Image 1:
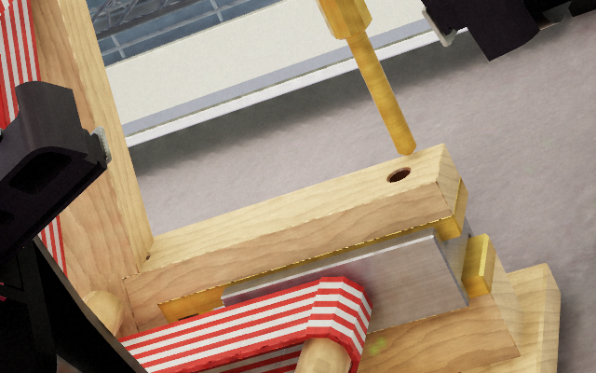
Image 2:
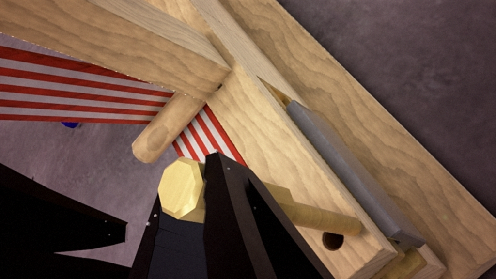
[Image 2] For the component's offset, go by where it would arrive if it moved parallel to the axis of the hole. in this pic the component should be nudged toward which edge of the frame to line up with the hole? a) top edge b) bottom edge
b
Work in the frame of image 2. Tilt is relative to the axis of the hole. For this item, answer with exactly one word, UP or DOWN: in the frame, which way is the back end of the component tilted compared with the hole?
DOWN
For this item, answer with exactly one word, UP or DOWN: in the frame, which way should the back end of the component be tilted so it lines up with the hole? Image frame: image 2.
UP
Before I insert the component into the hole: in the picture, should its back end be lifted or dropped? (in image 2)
Lifted
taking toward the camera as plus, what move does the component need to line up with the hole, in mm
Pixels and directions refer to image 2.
-7 mm
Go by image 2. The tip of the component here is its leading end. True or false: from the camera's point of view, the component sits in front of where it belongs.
True
